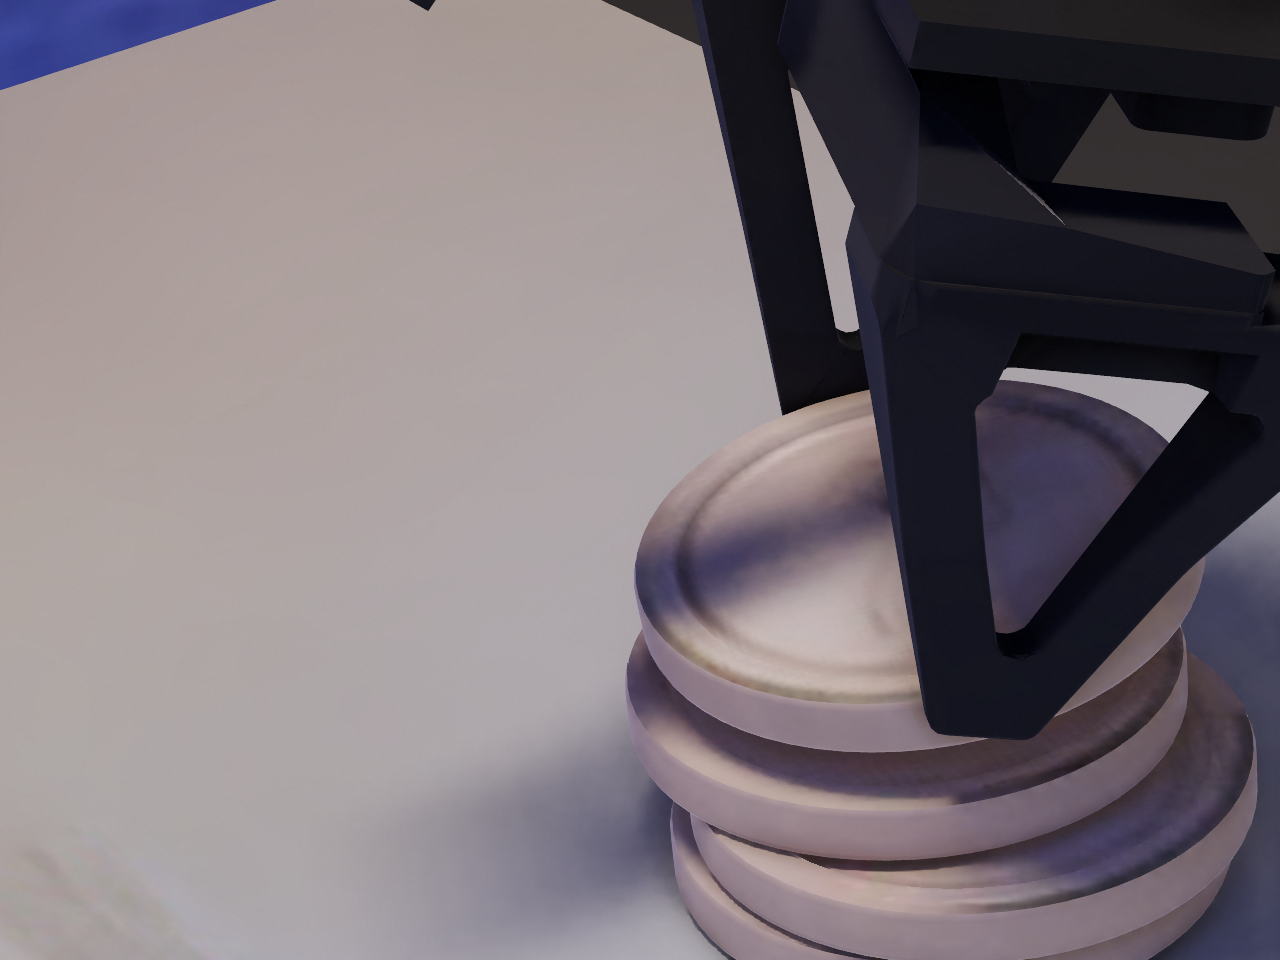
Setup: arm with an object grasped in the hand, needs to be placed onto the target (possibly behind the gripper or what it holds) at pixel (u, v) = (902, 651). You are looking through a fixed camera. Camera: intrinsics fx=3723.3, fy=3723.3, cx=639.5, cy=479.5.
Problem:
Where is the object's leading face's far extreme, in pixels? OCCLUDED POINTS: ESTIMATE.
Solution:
(908, 430)
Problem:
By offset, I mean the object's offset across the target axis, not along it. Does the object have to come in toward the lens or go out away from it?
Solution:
in
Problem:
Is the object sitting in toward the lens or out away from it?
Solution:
out
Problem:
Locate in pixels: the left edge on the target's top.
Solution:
(622, 670)
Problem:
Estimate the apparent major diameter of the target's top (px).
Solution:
560
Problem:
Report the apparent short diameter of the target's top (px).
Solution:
293
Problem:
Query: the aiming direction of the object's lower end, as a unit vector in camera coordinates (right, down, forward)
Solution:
[0.17, 0.83, 0.53]
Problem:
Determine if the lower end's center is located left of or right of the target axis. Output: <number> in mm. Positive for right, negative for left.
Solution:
3.4
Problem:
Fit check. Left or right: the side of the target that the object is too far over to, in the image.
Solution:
Right
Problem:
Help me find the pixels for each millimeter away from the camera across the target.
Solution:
3.7
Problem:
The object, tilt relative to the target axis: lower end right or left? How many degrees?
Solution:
4° right
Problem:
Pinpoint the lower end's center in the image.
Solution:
(921, 581)
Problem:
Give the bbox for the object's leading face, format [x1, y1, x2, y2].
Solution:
[643, 425, 1205, 757]
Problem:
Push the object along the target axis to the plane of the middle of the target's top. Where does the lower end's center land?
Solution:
(926, 646)
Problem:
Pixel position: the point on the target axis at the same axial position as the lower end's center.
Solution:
(897, 586)
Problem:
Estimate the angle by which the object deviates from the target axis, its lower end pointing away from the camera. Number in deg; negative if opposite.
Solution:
4
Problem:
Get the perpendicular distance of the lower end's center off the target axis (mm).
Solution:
3.5
